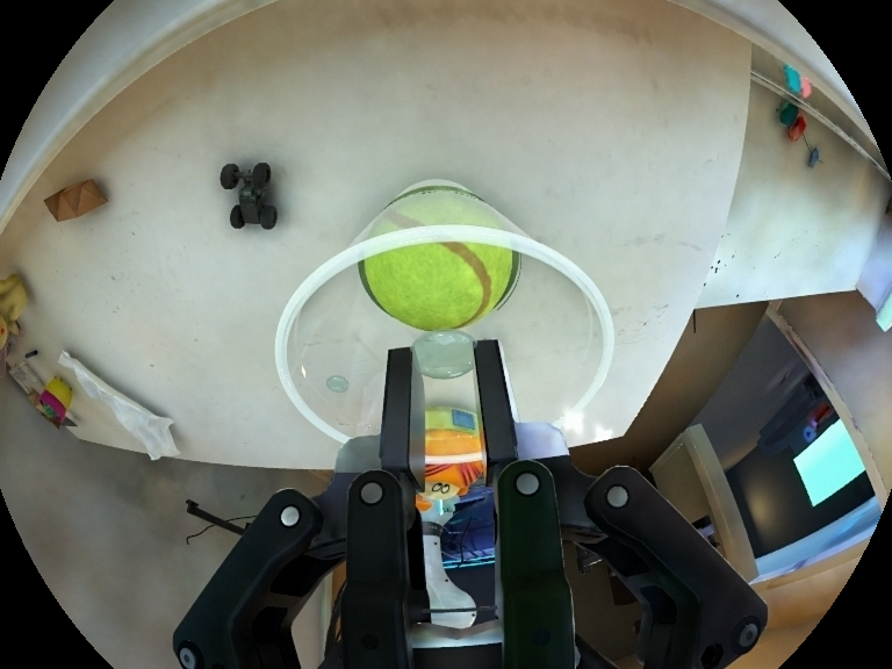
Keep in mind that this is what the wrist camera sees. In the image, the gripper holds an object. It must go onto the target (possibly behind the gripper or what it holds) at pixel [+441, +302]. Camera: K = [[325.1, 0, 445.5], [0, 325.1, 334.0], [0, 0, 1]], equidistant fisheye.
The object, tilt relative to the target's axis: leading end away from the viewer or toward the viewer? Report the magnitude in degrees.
Toward, 8°
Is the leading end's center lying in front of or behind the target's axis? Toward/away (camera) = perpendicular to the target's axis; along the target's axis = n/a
In front
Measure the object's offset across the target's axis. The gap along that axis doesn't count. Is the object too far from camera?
No
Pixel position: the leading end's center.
(444, 346)
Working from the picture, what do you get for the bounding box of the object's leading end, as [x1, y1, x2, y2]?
[410, 325, 478, 365]
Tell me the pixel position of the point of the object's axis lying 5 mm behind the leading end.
(445, 361)
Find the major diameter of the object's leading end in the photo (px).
68 px
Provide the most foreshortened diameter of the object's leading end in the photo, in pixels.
40 px
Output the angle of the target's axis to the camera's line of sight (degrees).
38°
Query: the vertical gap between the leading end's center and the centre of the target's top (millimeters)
26.1 mm
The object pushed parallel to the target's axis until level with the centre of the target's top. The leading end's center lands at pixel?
(440, 294)
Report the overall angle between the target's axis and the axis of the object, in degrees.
8°
